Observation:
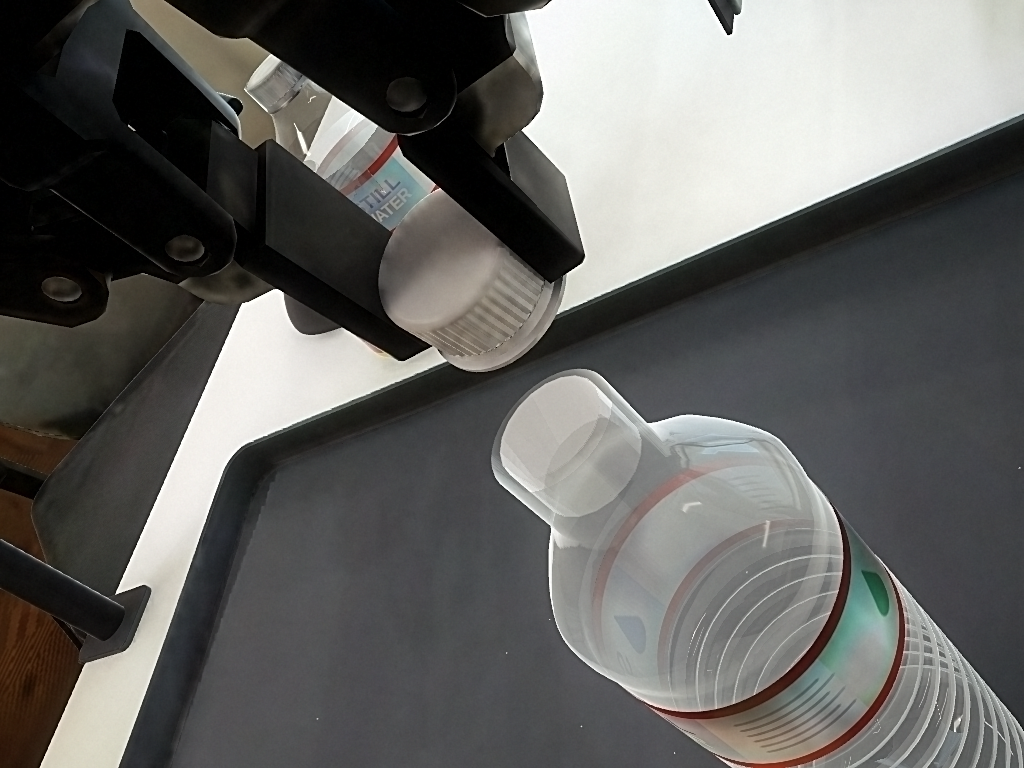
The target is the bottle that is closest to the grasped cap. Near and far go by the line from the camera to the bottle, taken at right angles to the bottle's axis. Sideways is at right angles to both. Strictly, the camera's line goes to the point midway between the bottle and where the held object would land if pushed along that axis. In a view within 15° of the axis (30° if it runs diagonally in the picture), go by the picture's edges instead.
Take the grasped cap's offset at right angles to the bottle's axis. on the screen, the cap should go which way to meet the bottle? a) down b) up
a
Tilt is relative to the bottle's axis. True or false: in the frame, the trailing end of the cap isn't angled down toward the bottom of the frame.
False
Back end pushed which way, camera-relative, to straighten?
Away from the camera.
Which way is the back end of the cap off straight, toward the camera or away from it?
Toward the camera, by 15°.
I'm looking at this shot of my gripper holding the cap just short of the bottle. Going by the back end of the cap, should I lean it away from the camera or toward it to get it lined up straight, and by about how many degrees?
Away from the camera, 15°
